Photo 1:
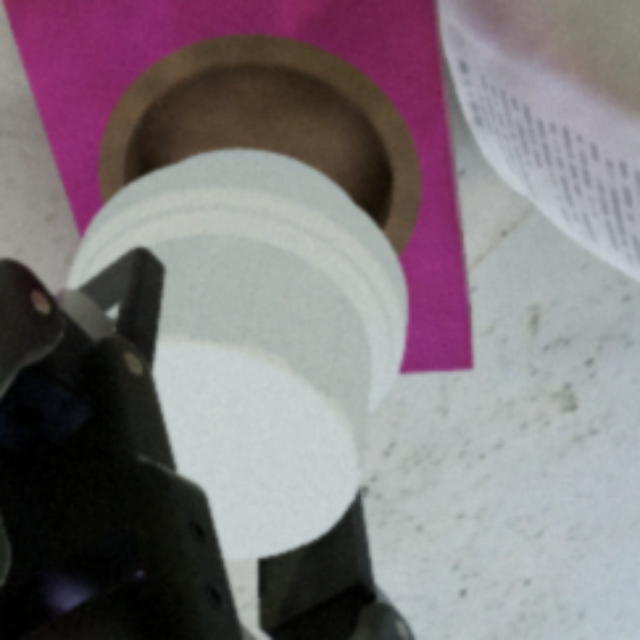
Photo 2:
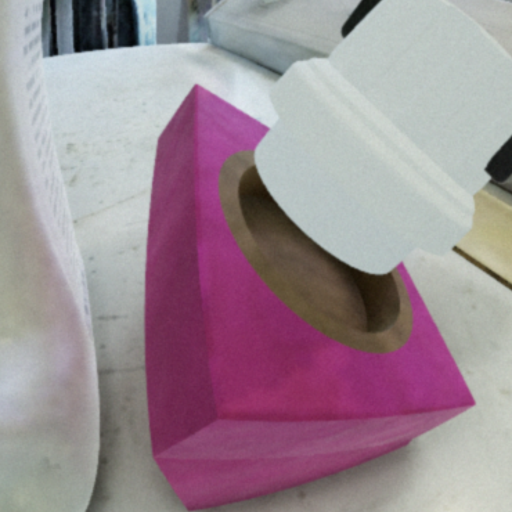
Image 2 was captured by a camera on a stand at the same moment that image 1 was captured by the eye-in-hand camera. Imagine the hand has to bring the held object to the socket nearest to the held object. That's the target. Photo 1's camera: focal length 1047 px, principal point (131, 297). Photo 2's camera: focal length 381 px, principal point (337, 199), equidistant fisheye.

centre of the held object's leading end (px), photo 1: (246, 258)
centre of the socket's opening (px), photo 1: (254, 189)
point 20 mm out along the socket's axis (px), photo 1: (240, 235)
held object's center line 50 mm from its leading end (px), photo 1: (212, 405)
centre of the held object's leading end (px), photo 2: (328, 203)
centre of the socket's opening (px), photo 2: (327, 240)
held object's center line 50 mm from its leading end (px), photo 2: (438, 86)
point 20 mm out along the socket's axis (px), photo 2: (377, 193)
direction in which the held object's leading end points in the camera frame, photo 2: [-0.66, 0.69, 0.30]
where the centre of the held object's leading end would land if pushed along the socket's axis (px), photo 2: (323, 208)
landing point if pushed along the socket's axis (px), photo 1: (247, 252)
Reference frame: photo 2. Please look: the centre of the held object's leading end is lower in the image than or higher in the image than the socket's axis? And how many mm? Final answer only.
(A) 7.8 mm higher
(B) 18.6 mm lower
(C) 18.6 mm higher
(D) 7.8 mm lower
A
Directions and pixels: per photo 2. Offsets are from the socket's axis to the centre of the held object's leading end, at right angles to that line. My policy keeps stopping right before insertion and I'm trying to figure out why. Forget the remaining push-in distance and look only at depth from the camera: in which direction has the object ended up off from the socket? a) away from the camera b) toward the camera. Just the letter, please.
a
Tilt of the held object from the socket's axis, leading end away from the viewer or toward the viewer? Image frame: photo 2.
toward
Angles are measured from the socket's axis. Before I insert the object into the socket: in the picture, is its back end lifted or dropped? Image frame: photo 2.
Lifted
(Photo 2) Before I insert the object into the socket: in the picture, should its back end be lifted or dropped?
Dropped
